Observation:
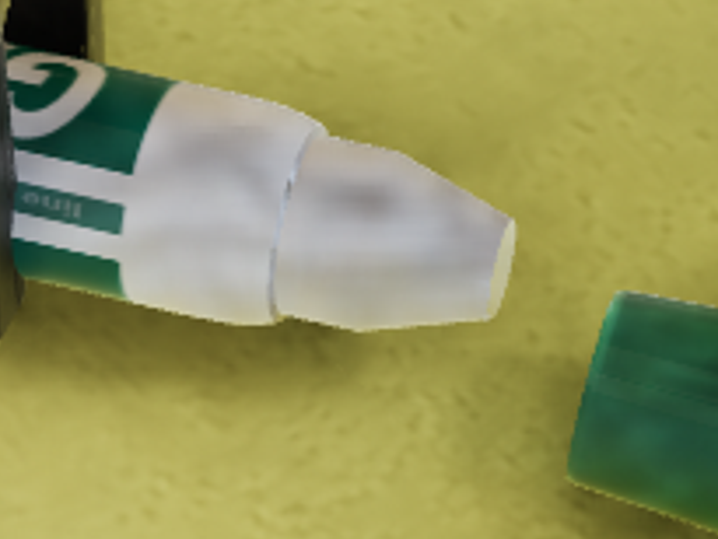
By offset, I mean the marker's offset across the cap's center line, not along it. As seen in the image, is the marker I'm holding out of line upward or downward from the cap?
upward
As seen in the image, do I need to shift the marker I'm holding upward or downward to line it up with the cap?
downward
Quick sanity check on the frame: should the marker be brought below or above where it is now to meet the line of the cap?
Below
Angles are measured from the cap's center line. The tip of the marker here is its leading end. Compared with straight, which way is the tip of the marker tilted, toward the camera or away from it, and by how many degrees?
Toward the camera, 3.0°
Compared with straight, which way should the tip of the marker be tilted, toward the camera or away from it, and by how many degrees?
Away from the camera, 3.0°
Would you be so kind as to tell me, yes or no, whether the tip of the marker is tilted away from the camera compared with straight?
No
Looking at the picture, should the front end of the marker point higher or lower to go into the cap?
lower
